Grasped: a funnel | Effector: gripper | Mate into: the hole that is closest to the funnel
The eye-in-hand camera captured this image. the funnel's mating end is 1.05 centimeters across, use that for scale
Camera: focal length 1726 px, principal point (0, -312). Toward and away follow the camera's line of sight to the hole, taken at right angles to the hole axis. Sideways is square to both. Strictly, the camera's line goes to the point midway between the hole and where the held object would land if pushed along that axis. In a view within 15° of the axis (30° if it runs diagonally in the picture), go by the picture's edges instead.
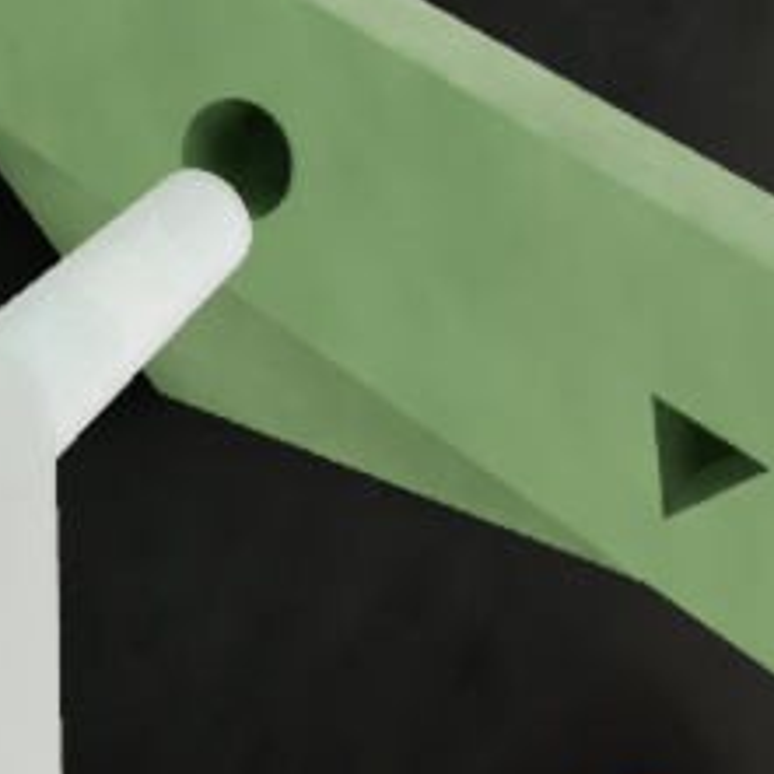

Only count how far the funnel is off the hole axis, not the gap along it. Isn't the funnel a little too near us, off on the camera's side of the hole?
Yes
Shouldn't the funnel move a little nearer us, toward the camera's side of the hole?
No
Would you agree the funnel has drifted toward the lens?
Yes
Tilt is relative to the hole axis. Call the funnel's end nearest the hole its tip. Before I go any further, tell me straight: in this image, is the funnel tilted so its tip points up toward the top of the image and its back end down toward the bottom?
Yes
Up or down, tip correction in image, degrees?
Down 11°
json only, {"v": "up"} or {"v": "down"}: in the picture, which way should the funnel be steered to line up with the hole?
{"v": "up"}
